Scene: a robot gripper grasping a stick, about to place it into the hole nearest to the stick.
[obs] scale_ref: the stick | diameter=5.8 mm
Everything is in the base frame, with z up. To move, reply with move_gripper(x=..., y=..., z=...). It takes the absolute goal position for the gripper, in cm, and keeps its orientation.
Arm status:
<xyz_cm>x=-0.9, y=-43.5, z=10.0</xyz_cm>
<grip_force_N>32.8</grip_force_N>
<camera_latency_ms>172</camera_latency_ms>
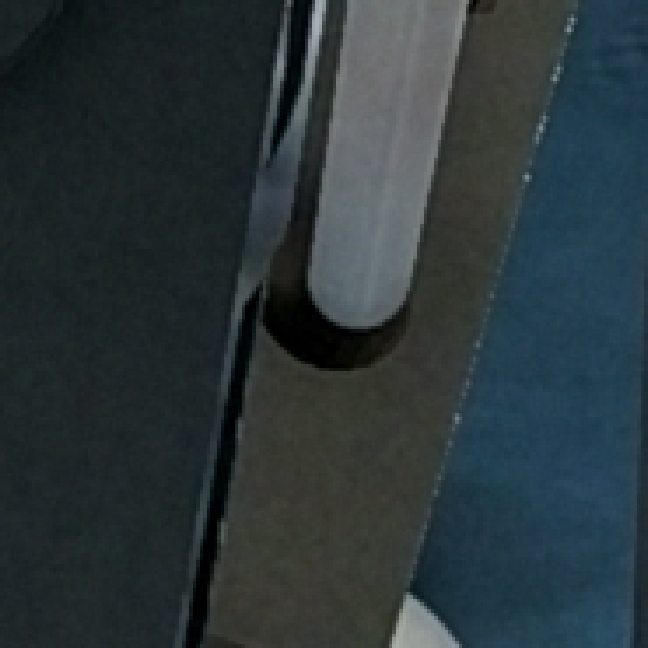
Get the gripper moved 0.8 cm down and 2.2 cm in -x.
move_gripper(x=-3.1, y=-43.5, z=9.2)
